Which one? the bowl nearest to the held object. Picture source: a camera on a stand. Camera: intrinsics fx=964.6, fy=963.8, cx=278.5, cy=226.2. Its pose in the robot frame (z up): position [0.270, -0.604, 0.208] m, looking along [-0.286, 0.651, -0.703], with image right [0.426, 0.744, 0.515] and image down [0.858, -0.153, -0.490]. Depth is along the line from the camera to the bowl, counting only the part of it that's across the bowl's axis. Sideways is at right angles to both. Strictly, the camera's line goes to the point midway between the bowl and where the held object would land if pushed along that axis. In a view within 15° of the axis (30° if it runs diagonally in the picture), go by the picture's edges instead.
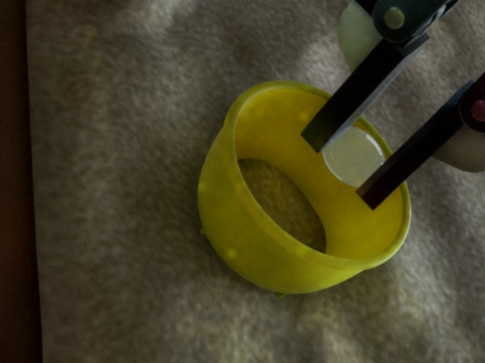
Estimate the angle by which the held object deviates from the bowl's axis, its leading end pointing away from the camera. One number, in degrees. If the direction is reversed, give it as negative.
1.7
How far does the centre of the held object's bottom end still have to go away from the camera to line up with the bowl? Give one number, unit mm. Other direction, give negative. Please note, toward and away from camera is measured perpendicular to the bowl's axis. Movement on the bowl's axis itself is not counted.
-6
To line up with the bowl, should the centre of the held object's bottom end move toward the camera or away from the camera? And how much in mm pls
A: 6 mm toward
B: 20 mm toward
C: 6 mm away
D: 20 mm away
A
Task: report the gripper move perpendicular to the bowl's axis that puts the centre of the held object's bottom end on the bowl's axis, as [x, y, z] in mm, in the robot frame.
[-0.5, -7.0, 0.0]
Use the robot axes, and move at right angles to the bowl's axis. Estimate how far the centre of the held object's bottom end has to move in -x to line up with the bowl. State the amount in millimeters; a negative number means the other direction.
0
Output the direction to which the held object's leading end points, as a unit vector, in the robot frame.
[0.02, 0.04, -1.00]
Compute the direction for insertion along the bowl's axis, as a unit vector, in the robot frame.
[0.00, 0.00, -1.00]
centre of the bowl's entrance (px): [323, 168]
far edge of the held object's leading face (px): [363, 147]
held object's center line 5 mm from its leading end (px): [357, 152]
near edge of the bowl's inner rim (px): [271, 217]
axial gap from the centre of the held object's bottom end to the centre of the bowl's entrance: 2 mm
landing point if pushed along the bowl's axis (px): [342, 167]
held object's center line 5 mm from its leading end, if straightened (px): [358, 152]
